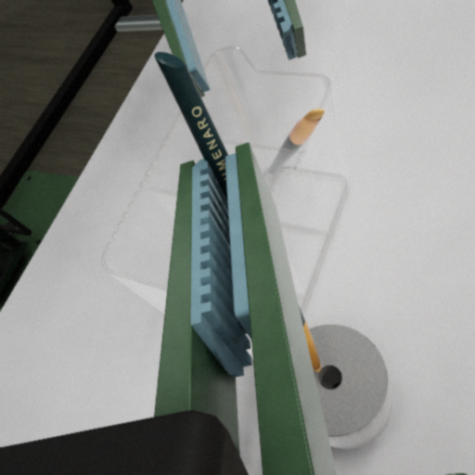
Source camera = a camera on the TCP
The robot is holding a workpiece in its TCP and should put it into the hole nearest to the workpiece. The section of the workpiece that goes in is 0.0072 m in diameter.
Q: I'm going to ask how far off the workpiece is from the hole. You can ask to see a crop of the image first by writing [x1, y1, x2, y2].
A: [260, 310, 360, 410]
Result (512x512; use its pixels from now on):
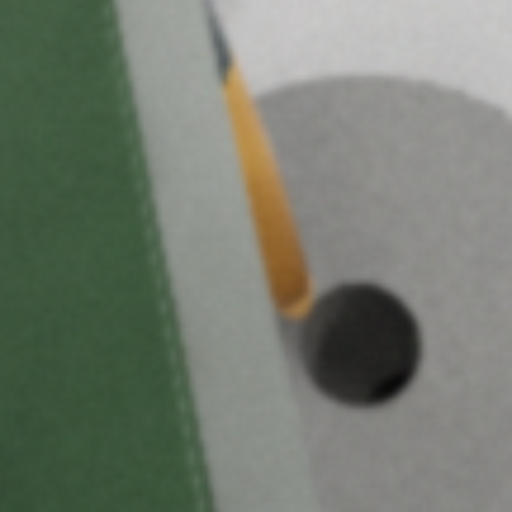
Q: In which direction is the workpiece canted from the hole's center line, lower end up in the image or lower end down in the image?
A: down
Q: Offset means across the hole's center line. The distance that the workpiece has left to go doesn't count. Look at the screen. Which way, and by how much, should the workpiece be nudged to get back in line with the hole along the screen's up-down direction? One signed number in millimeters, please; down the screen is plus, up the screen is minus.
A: +2.4 mm
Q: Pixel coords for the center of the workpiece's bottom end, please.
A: [302, 317]
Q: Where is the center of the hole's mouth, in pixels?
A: [359, 344]
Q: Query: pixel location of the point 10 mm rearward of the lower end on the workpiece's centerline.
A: [277, 264]
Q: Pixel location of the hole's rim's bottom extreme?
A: [364, 406]
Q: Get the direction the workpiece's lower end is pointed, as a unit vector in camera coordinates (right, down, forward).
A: [0.32, 0.63, 0.71]
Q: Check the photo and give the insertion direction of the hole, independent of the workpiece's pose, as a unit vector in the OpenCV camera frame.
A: [0.31, 0.47, 0.83]
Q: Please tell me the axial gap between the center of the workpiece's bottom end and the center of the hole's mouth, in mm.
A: 0.3
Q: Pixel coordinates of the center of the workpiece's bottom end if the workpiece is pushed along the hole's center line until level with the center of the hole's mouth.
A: [303, 318]
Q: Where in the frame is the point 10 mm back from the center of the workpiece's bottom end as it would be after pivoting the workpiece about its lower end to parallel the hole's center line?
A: [281, 287]
